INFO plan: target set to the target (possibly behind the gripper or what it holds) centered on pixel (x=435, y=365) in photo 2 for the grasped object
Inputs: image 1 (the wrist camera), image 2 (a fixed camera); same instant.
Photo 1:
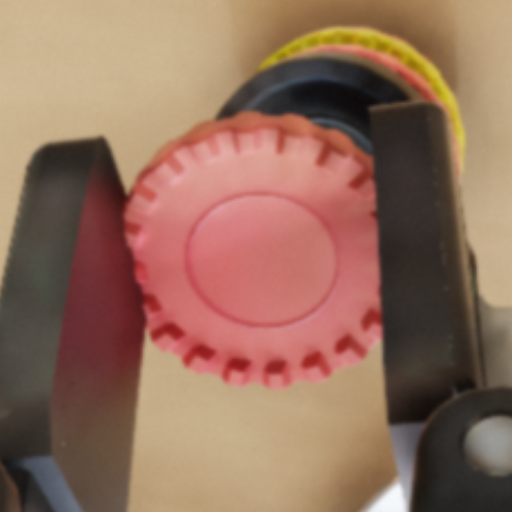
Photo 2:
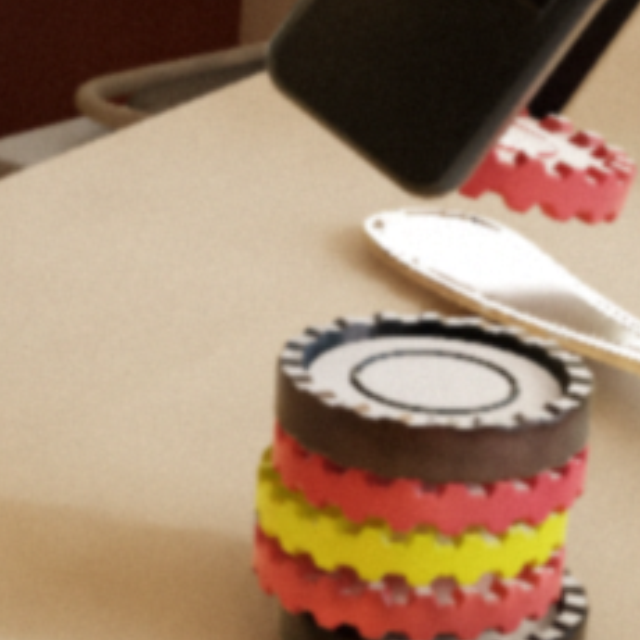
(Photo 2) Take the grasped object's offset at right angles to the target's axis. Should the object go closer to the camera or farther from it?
Farther

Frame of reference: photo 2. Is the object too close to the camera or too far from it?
Too close

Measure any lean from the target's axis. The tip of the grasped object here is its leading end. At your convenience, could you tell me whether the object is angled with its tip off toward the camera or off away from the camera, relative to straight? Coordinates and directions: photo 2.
Toward

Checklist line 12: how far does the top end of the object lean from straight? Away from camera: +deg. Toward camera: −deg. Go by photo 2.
6.3°

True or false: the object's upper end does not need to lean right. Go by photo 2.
true

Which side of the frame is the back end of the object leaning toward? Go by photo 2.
Right
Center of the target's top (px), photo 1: (319, 184)
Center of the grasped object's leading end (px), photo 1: (265, 245)
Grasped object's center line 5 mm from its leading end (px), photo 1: (262, 267)
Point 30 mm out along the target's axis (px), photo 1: (254, 255)
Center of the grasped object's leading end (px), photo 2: (464, 163)
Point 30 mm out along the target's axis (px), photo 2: (461, 76)
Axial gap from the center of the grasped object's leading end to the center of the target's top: 21.7 mm
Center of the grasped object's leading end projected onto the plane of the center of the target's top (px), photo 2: (446, 372)
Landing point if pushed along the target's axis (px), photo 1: (310, 195)

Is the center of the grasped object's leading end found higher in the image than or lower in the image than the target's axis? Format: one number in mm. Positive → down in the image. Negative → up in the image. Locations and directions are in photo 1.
1.5

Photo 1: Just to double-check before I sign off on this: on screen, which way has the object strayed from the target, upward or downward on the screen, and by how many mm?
Downward, 1.5 mm

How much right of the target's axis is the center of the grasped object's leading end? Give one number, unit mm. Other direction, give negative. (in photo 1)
-1.1

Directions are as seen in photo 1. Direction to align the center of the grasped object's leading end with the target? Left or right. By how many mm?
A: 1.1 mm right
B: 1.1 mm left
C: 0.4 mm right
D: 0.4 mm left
A
